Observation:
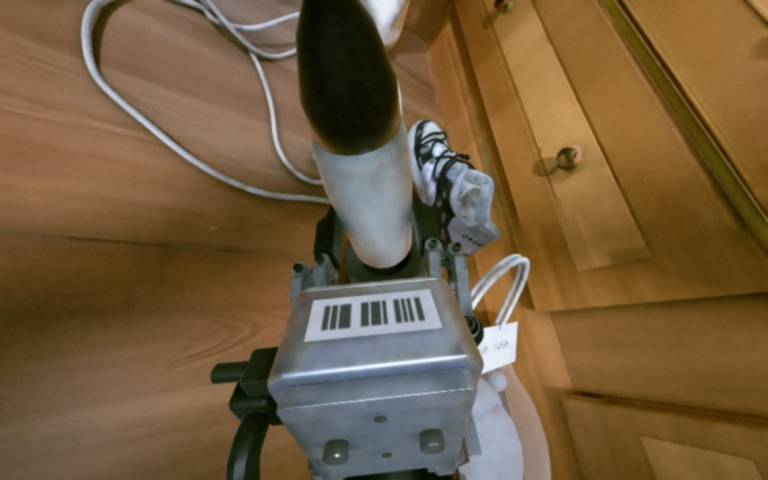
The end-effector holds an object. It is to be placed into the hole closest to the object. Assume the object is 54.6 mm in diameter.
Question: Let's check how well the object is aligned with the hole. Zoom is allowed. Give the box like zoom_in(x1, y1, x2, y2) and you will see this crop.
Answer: zoom_in(210, 0, 620, 410)
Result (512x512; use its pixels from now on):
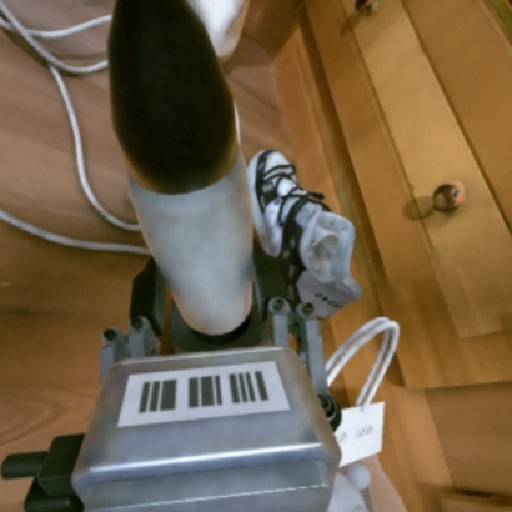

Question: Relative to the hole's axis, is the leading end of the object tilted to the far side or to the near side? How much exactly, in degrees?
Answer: 1.0° to the far side

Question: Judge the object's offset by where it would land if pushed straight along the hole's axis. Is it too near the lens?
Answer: Yes

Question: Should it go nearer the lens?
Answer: No
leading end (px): (215, 302)
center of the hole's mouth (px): (218, 313)
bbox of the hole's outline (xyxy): [186, 285, 251, 344]
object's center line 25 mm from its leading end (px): (212, 286)
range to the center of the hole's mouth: 25.6 cm
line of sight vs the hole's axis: 26.7°
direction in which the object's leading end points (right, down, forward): [0.10, 0.46, 0.88]
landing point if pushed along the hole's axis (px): (219, 319)
